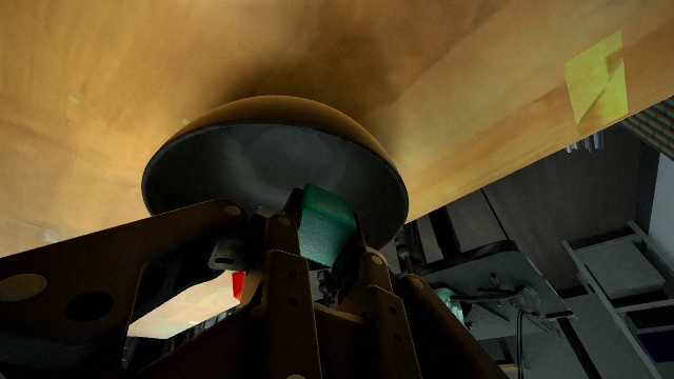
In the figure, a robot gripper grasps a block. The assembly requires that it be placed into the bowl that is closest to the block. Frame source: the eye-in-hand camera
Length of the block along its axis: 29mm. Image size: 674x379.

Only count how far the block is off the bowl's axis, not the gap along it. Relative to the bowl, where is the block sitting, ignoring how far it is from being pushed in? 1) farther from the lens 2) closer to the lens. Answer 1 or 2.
2
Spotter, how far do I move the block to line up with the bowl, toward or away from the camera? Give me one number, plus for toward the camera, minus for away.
-31.3 mm
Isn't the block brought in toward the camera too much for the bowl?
Yes
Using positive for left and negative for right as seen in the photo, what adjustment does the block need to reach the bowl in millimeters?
+21.0 mm
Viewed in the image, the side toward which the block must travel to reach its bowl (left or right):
Left
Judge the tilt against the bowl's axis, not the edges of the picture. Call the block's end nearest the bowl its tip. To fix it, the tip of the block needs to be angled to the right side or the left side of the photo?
It needs to be angled to the left side.
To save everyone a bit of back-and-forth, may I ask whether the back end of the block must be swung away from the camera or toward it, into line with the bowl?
Away
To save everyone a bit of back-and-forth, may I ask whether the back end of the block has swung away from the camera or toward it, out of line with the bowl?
Toward
